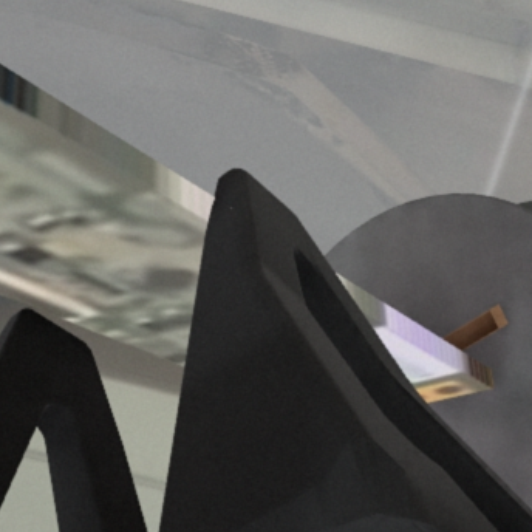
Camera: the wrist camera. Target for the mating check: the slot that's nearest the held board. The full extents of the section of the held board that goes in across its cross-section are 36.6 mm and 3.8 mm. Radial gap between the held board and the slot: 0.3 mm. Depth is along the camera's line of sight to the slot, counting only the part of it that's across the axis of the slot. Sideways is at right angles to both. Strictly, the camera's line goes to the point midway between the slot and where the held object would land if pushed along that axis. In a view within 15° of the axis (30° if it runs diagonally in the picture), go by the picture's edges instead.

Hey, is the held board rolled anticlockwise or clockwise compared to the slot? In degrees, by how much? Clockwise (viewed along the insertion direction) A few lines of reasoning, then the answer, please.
Across its leading end, its midline runs from [408, 389] to [410, 407]
Matched to the slot, that would run from [405, 390] to [412, 406]
So it's rolled about 17° clockwise
Answer: 17° clockwise
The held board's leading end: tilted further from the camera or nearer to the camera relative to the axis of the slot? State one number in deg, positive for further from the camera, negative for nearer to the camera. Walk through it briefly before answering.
If it were straight, the held board would be seen about 34° from end-on
It's seen about 30° from end-on
Its rear end leans 34 - 30 = 4° nearer to the camera, so its leading end points further from the camera
Answer: 4
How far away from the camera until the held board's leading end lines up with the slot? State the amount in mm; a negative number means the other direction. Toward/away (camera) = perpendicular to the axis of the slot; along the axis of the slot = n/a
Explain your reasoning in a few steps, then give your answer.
Leading end at [409, 398], slot at [417, 365]
Gap along the axis ≈ 1.6 mm
Pushed straight in, it lands at [413, 400]
Its miss has a component of 14.9 px nearer to the camera
Scale that way ≈ 4.14 px/mm
Offset = 14.9 / 4.14 = 3.6 mm
Answer: 3.6
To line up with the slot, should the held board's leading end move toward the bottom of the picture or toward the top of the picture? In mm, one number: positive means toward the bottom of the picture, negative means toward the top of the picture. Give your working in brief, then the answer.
Leading end at [409, 398], slot at [417, 365]
Gap along the axis ≈ 1.6 mm
Pushed straight in, it lands at [413, 400]
Its miss has a component of 32.1 px toward the bottom of the picture
Scale that way ≈ 4.91 px/mm
Offset = 32.1 / 4.91 = 6.5 mm
Answer: -6.5
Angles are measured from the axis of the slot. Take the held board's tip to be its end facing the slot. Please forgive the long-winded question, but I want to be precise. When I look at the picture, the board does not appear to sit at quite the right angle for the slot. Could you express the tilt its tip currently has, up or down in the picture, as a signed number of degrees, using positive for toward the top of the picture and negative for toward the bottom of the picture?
+3°
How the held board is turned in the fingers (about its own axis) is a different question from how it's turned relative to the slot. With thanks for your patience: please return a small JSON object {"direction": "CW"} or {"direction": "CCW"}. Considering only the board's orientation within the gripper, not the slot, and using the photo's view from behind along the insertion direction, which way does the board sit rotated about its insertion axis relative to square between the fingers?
{"direction": "CW"}
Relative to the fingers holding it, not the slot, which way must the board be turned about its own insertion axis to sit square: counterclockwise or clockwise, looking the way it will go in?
Counterclockwise
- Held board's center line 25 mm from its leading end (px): [347, 367]
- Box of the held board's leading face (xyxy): [331, 369, 494, 424]
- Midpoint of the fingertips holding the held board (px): [150, 263]
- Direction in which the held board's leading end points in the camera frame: [0.54, 0.36, 0.76]
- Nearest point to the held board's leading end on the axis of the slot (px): [413, 362]
